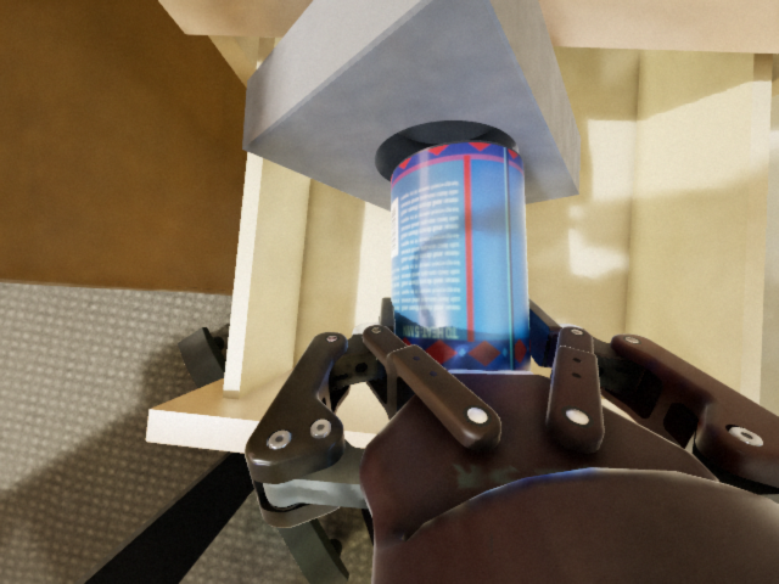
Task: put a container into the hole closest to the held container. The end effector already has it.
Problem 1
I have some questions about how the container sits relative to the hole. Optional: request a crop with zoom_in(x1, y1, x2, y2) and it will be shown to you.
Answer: zoom_in(160, 30, 620, 490)
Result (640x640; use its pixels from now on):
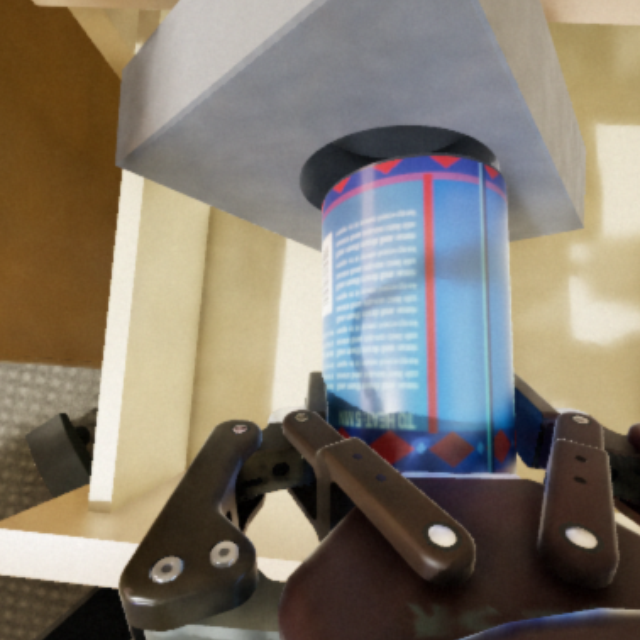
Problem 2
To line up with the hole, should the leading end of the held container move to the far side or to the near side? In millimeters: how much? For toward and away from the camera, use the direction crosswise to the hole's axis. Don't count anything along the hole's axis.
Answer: 10 mm to the near side
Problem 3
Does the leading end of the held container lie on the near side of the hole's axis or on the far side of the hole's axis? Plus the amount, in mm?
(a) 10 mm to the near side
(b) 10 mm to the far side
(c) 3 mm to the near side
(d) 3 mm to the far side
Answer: b
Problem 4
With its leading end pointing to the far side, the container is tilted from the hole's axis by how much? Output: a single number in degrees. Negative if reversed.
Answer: 1
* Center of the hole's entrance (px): (394, 188)
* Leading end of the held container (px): (409, 205)
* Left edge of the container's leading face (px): (323, 212)
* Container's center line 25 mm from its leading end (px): (410, 263)
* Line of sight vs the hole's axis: 63 degrees
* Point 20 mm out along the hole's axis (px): (392, 237)
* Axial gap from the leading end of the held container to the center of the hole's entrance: 3 mm
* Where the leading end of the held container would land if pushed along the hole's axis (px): (409, 198)
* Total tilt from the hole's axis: 4 degrees
